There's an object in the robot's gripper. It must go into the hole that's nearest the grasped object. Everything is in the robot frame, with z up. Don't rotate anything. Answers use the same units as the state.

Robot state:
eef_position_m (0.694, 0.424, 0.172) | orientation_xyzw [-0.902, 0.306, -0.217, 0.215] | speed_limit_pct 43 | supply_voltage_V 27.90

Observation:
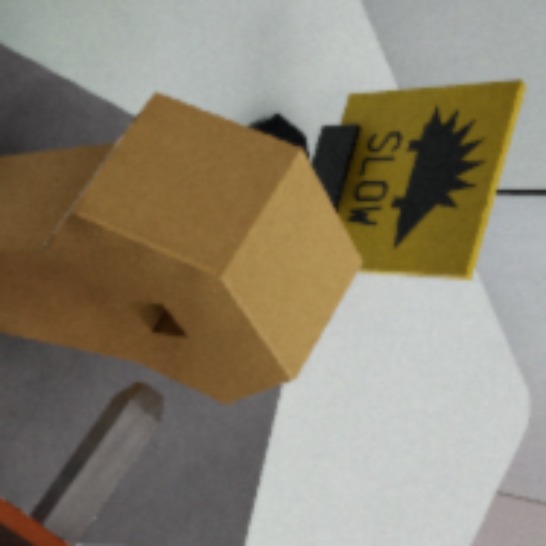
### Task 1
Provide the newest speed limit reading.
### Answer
43%
